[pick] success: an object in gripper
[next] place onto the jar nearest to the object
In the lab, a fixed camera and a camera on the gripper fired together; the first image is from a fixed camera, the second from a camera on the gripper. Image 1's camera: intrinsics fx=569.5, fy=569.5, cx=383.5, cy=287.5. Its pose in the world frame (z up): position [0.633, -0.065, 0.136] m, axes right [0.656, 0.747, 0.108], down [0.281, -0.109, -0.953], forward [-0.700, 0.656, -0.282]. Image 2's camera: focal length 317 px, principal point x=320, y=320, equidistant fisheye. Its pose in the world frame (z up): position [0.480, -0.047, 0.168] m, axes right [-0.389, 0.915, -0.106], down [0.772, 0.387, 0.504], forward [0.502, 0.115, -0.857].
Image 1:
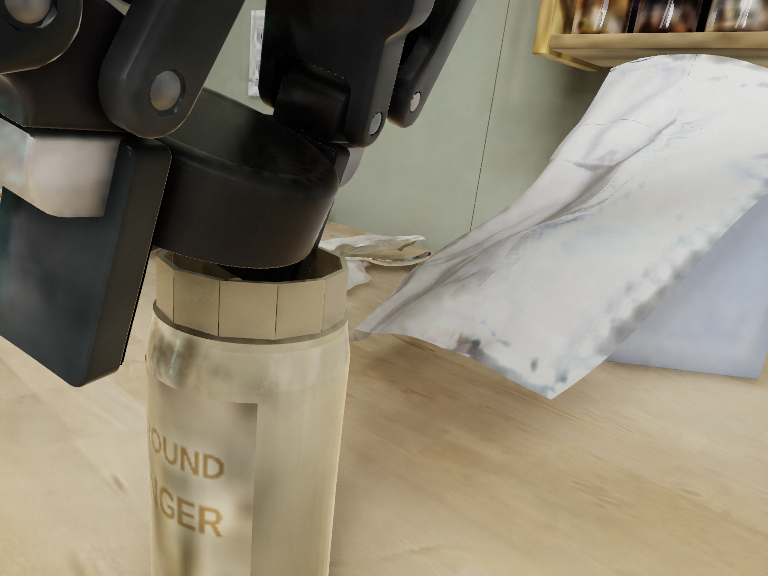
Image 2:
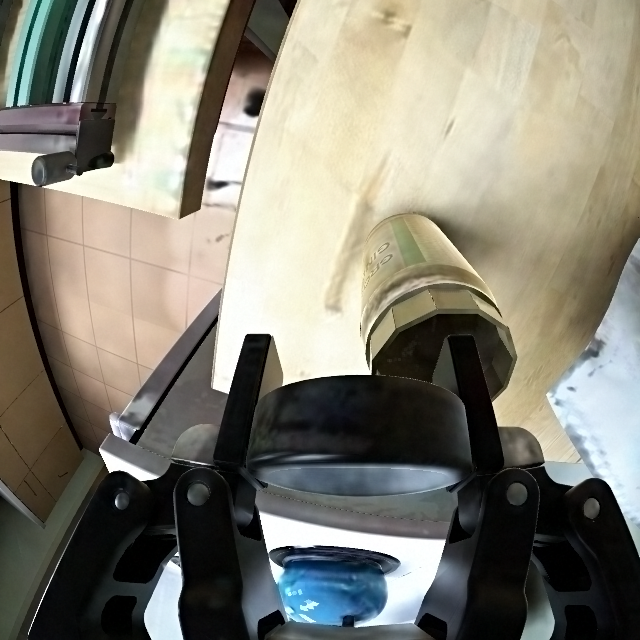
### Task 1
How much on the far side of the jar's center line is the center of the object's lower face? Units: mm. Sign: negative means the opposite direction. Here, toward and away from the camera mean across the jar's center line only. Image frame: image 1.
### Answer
-19
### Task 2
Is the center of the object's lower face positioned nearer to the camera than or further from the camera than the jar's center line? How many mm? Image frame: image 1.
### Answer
19 mm nearer
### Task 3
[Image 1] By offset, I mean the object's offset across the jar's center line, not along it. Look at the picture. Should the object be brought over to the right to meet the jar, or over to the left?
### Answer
right
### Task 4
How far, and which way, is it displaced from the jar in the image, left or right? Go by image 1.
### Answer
14 mm left
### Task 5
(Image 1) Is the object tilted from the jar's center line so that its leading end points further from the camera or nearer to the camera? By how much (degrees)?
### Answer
12 degrees further
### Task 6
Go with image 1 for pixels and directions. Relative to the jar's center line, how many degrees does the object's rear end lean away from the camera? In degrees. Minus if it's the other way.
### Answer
-12
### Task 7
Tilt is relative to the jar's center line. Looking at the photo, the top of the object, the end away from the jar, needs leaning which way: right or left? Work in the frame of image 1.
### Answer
left
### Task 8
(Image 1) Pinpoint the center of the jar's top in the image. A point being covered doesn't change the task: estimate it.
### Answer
x=257, y=256
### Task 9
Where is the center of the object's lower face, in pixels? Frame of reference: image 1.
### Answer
x=189, y=197
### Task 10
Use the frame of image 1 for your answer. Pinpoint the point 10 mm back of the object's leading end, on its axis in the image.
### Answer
x=206, y=148
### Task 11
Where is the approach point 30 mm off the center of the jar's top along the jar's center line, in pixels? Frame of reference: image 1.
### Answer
x=263, y=122
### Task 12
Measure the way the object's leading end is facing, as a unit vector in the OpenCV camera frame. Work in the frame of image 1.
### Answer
[-0.42, 0.83, 0.37]
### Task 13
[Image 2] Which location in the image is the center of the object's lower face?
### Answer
x=359, y=421
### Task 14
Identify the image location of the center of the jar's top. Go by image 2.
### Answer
x=445, y=376
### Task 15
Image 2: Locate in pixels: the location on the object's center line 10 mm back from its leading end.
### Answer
x=359, y=462
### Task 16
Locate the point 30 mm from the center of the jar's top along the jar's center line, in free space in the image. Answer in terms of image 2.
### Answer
x=471, y=467
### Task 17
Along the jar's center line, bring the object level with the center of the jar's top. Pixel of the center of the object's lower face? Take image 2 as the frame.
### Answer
x=360, y=378
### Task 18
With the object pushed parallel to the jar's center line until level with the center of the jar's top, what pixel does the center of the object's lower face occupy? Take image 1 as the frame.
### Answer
x=188, y=278
